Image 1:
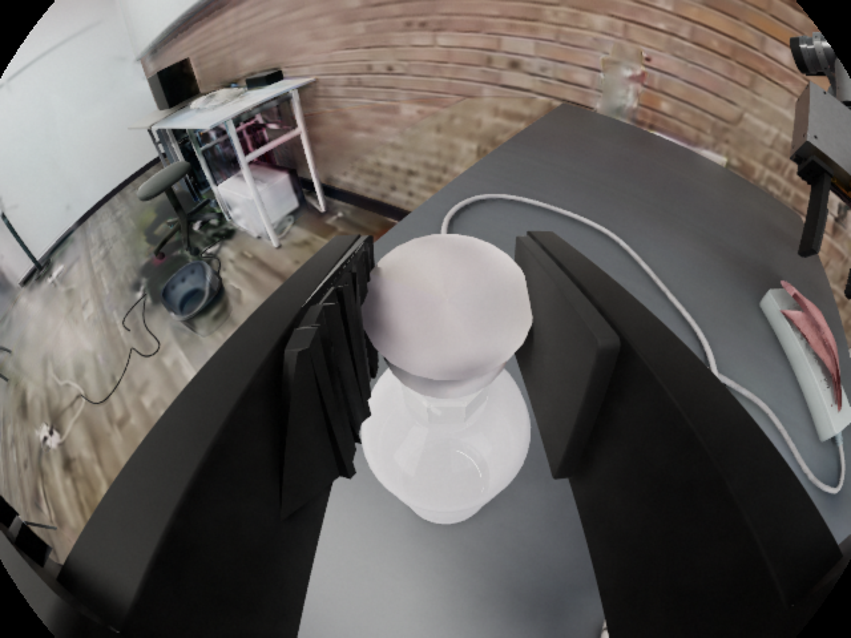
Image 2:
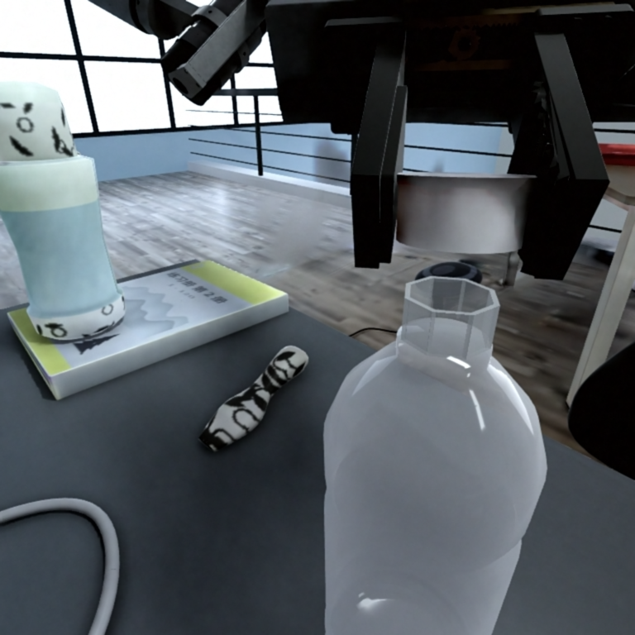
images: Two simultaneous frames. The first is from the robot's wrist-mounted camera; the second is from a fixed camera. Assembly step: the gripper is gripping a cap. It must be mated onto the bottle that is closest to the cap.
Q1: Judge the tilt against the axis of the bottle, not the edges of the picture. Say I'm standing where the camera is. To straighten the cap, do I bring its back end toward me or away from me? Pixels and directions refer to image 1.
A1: Away
